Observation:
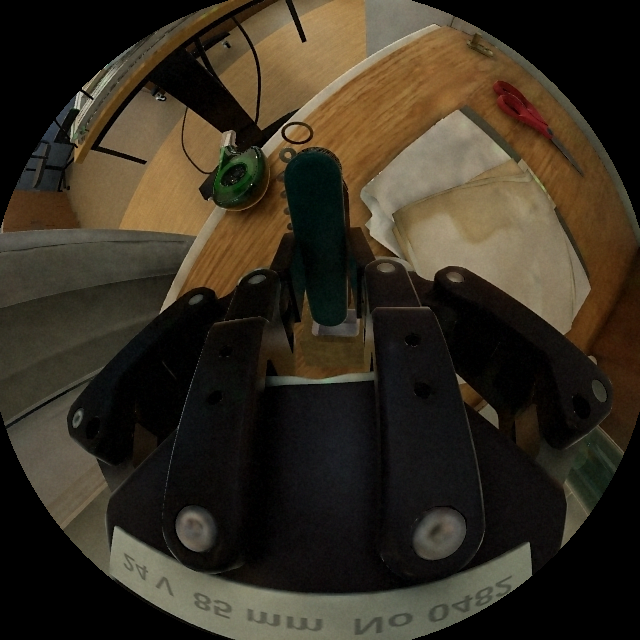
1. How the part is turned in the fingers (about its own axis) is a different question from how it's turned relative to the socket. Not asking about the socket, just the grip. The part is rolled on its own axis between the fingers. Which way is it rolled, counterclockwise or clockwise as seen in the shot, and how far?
Clockwise, 6°
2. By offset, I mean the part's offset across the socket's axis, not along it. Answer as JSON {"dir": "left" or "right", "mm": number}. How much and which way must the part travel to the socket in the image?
{"dir": "right", "mm": 3.0}
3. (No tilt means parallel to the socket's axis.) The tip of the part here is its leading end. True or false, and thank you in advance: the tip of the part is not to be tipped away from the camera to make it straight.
True
